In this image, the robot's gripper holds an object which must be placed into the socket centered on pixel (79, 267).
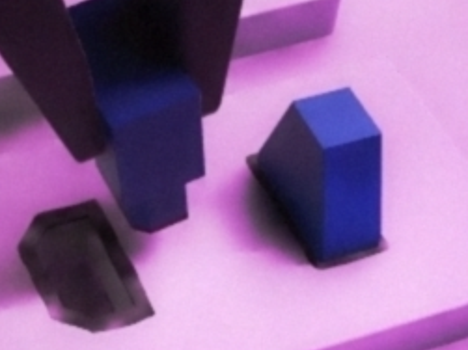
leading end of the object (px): (138, 186)
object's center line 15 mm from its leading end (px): (129, 116)
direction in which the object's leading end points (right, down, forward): [0.14, 0.48, 0.87]
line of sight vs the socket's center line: 40°
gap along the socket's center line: 5.7 mm
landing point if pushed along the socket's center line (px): (136, 214)
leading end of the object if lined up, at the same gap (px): (80, 240)

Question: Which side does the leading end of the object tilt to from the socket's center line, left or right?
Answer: right

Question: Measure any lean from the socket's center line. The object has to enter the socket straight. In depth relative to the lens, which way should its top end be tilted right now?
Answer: Away from the lens

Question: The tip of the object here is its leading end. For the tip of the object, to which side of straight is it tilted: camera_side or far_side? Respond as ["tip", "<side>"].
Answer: ["tip", "far_side"]

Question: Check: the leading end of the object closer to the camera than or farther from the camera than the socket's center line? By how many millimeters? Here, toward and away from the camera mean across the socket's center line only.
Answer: 10.7 mm farther

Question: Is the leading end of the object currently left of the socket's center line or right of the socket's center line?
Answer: right

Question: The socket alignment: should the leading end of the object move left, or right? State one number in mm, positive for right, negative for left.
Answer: -7.6
